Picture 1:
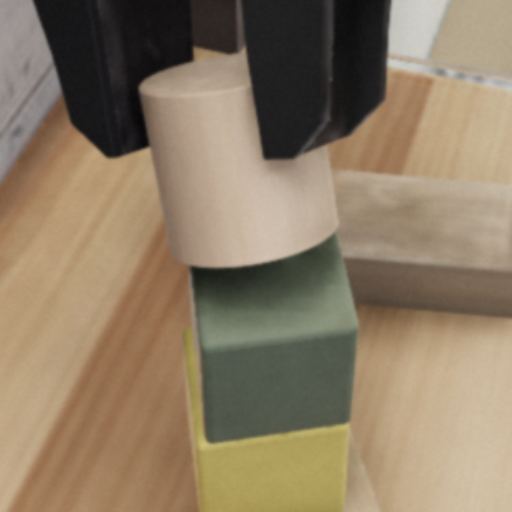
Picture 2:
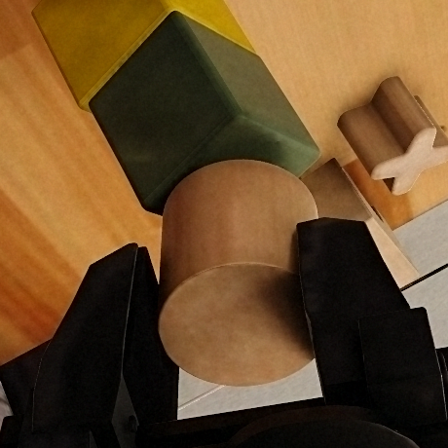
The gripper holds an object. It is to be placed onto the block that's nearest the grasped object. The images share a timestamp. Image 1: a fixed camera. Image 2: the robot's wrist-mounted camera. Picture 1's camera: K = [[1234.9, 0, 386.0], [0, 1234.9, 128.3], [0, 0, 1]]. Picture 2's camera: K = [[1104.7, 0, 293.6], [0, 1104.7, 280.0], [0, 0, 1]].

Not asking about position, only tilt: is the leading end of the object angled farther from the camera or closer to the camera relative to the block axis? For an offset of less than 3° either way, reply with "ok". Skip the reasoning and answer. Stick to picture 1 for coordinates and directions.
Closer
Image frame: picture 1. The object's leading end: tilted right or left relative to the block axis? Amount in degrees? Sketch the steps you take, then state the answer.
Leading end at [254, 235]
20 mm back along its center line: [234, 121]
If it were straight, that would be at [253, 147]
The difference has a component of 20.0 px left
At about 6.27 px/mm, that's 20.0 / 6.27 = 3.2 mm
Its back end leans asin(3.2 / 20) = 9° that way, so its leading end points right
=> Right, 9°
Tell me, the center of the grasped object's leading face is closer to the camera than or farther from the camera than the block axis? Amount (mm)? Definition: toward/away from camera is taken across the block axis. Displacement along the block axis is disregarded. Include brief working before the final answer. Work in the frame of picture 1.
Picture 1: leading end at [254, 235], block at [270, 273]
Picture 2: leading end at [240, 221], block at [236, 183]
Let g be the gap along the axis, d the offset away from picture 1's camera, and s the offset to the right in picture 1
s ≈ -2.6 mm
In picture 1 it looks 6.4 mm out along the axis: 0.66 g + 0.75 d + 0.01 s = 6.4
In picture 2 it looks 6.4 mm out along the axis: 0.84 g - 0.52 d - 0.15 s = 6.4
Solving: g = 8.1 mm, d = 1.5 mm
=> Farther, 1.5 mm
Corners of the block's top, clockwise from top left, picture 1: [185, 222], [332, 207], [361, 327], [200, 347]
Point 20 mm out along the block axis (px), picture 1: [270, 190]
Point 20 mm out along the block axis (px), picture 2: [283, 265]
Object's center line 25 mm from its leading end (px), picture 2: [243, 315]
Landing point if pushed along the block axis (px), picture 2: [222, 189]
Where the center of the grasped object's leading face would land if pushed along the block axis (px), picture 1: [254, 267]
